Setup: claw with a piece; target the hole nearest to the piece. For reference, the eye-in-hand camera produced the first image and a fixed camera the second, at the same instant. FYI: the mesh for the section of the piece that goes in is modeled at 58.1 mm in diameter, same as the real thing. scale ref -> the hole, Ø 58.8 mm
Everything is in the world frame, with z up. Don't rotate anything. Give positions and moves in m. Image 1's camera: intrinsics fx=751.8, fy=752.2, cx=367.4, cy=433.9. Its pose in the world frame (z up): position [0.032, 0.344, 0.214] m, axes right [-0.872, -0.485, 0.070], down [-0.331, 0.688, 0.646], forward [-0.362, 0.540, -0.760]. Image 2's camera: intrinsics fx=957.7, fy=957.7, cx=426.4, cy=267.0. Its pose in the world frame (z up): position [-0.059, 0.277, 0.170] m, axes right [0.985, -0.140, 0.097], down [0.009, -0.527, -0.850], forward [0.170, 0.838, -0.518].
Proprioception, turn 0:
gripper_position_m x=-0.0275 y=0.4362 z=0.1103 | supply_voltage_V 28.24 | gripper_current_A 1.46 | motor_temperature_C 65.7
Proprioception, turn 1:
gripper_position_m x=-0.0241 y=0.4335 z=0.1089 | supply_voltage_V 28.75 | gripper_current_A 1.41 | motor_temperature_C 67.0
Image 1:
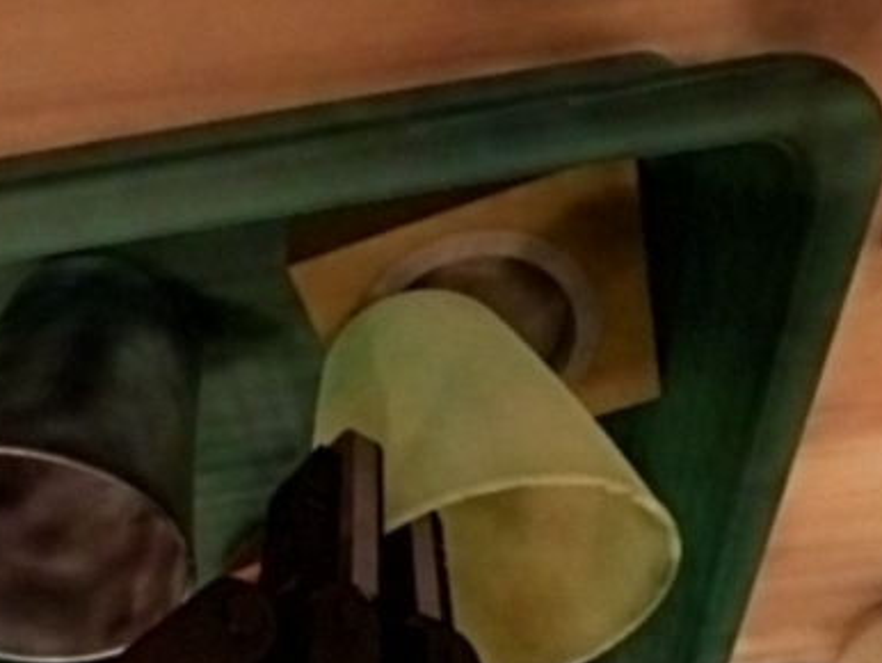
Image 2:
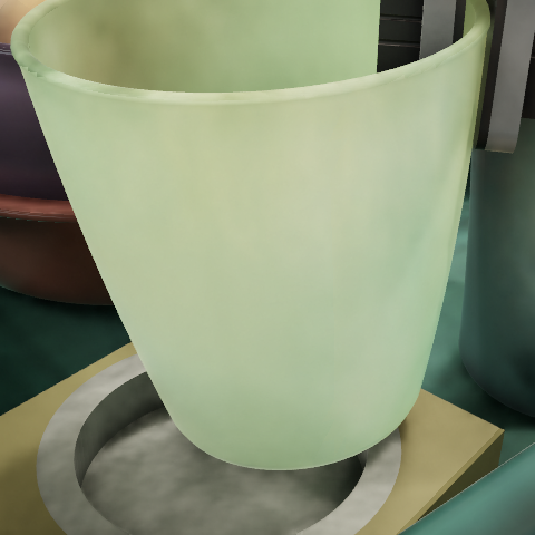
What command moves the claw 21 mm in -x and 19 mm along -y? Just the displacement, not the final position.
x=-0.0210 y=-0.0190 z=0.0000
